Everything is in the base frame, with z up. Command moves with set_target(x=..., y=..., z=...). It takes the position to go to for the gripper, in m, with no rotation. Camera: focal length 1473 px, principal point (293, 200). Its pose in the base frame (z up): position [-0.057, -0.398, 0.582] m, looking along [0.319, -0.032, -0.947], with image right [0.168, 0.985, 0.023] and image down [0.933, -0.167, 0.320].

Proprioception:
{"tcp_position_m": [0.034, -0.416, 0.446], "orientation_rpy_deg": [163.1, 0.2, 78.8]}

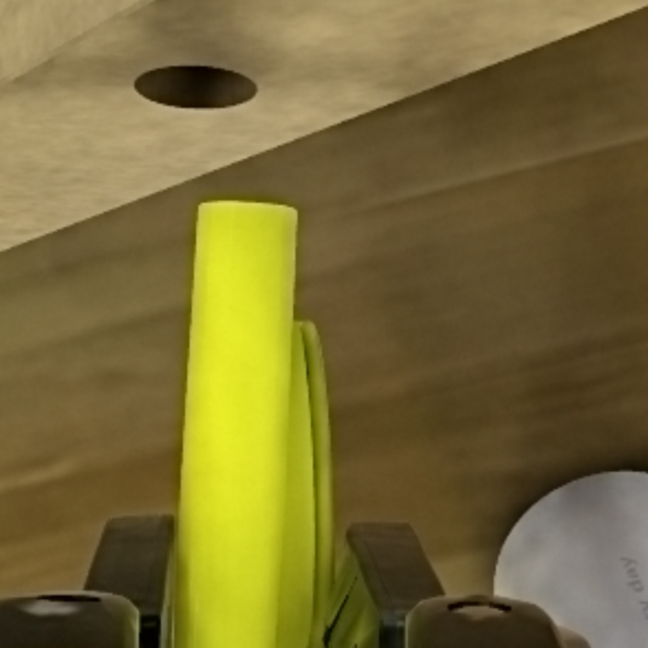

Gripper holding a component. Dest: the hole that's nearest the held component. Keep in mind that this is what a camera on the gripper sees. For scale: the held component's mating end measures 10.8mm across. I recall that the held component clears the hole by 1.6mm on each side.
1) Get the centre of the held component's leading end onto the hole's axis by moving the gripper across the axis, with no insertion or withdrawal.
set_target(x=0.035, y=-0.423, z=0.443)
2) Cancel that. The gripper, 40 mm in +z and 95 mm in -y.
set_target(x=0.034, y=-0.511, z=0.486)
